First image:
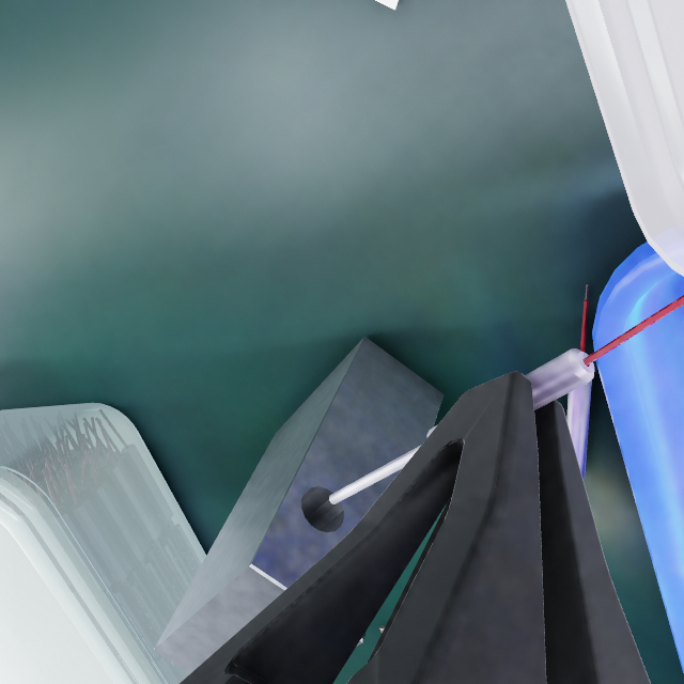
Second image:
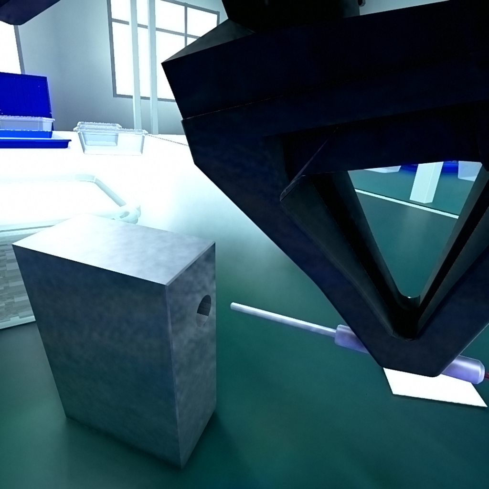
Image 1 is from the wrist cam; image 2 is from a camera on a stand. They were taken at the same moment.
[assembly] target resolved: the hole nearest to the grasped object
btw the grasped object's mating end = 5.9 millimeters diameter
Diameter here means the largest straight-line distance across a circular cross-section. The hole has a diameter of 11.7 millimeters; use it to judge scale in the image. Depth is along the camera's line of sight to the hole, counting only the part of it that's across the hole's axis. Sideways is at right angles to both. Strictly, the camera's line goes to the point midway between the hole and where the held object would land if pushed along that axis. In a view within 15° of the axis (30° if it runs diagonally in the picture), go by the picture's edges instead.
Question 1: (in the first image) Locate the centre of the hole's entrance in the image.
(322, 509)

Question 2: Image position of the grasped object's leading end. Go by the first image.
(332, 499)

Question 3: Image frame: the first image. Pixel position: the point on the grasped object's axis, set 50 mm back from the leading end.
(486, 414)

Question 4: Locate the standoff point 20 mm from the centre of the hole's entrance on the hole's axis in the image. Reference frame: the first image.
(367, 470)

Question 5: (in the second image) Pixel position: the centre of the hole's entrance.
(203, 310)

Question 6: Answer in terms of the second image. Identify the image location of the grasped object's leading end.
(231, 305)

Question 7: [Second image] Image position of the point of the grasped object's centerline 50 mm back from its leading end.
(385, 348)

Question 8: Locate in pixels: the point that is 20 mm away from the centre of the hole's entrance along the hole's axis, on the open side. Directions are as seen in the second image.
(256, 325)

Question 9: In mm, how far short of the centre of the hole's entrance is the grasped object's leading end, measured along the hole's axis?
10 mm

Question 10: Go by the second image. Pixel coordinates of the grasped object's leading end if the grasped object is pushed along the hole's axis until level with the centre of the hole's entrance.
(205, 298)

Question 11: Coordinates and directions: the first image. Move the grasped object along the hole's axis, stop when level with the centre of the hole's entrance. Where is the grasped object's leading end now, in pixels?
(311, 518)

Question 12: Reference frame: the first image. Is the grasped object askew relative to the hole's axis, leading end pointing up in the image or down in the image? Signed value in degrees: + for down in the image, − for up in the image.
-8

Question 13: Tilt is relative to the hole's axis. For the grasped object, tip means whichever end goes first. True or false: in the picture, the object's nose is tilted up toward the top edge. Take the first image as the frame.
True

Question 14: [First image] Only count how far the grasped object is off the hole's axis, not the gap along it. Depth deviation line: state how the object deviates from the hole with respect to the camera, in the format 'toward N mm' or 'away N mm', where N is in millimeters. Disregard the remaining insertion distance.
toward 4 mm

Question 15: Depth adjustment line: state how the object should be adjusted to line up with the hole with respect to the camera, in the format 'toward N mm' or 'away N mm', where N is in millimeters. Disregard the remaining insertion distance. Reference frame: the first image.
away 4 mm

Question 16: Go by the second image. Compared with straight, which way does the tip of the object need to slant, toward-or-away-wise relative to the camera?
Toward the camera

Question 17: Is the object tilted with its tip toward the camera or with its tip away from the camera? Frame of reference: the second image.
It's tilted 8° with its tip away from the camera.
